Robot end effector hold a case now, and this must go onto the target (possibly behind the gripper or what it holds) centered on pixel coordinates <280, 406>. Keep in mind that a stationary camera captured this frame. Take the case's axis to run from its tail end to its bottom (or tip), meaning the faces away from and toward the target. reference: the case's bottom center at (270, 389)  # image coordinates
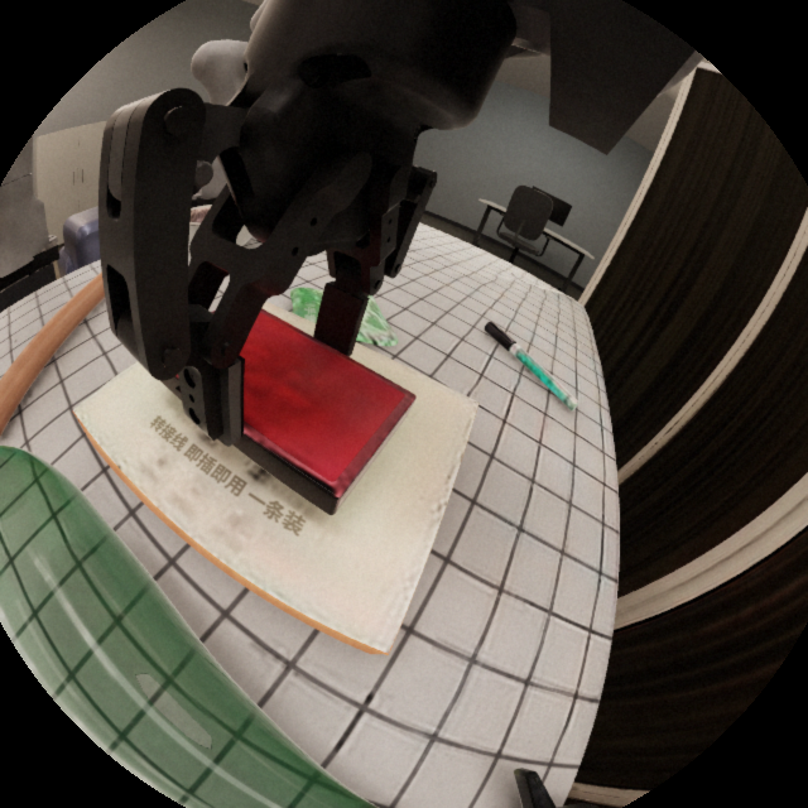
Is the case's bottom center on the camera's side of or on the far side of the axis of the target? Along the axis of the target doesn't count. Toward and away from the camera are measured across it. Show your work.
Bottom at (270, 389), target at (280, 406)
Gap along the axis ≈ 18.9 mm
Pushed straight on, it lands at (270, 416)
Its miss has a component of 10.2 px towards the camera
Scale that way ≈ 1.4 px/mm
Offset = 10.2 / 1.4 = 7.3 mm
Answer: camera's side
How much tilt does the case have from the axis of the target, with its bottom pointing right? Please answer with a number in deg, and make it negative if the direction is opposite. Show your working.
Bottom at (270, 389)
10 mm back along its center line: (271, 373)
If it were straight, that would be at (270, 374)
The difference has a component of 1.3 px right
At about 2.13 px/mm, that's 1.3 / 2.13 = 0.6 mm
Its tail end leans asin(0.6 / 10) = 3° that way, so its bottom points left
Answer: -3
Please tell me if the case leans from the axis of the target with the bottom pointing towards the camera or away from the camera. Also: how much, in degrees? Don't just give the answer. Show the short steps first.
If it were straight, the case would be seen about 46° from end-on
It's seen about 49° from end-on
Its tail end leans 49 - 46 = 3° away from the camera, so its bottom points towards the camera
Answer: towards, 3°
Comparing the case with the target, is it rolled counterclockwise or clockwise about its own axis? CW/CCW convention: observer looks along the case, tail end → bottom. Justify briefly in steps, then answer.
Across its bottom, its midline runs from (197, 338) to (376, 458)
Matched to the target, that would run from (191, 341) to (381, 452)
So it's rolled about 4° clockwise
Answer: clockwise
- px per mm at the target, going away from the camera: 1.4
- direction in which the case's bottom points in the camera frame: [-0.33, 0.72, 0.61]
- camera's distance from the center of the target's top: 17.4 cm
